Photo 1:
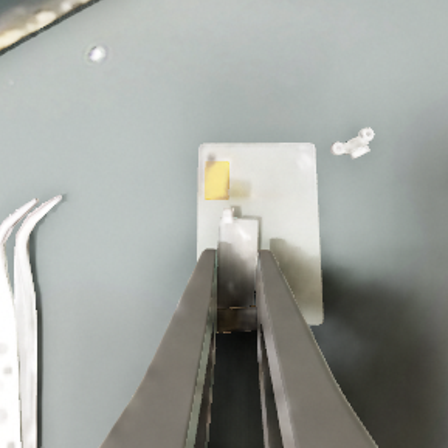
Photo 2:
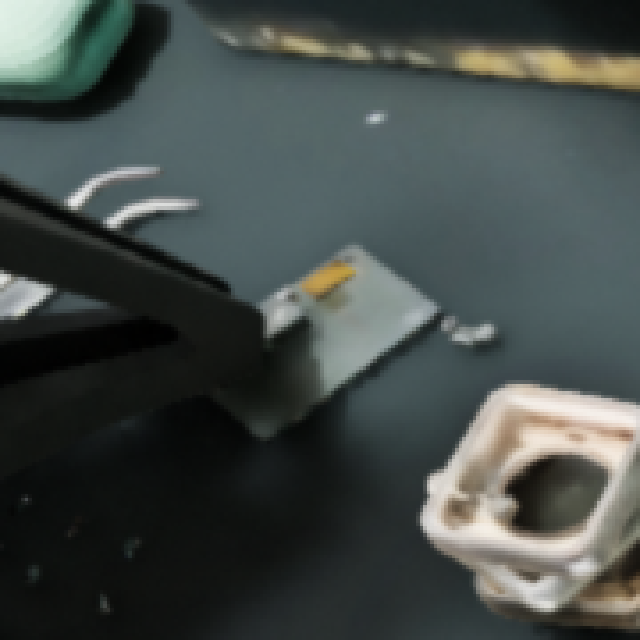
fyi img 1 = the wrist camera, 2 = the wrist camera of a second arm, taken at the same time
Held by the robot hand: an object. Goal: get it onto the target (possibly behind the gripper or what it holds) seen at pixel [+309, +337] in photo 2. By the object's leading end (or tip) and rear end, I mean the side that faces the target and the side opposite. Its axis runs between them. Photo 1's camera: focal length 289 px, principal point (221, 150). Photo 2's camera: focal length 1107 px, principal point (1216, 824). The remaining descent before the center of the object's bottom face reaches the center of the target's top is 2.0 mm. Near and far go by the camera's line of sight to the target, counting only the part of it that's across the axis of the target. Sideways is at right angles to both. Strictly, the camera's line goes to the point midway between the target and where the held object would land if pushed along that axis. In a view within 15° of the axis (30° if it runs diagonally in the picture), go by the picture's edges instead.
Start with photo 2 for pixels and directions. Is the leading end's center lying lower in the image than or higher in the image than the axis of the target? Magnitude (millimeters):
lower, 11.3 mm
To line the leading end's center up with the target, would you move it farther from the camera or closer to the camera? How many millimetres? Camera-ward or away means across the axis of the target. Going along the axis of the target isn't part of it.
closer, 5.3 mm
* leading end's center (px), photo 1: (236, 270)
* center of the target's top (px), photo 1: (257, 228)
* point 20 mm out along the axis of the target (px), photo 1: (262, 239)
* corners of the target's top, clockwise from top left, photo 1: (198, 142), (315, 141), (324, 326), (195, 322)
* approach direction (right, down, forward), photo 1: [0.06, 0.16, 0.99]
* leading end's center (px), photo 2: (248, 347)
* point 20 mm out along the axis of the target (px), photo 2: (240, 268)
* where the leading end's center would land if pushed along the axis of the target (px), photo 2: (255, 354)
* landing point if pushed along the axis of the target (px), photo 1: (236, 268)
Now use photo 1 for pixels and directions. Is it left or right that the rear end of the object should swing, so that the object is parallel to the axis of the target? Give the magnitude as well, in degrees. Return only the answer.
left, 1°
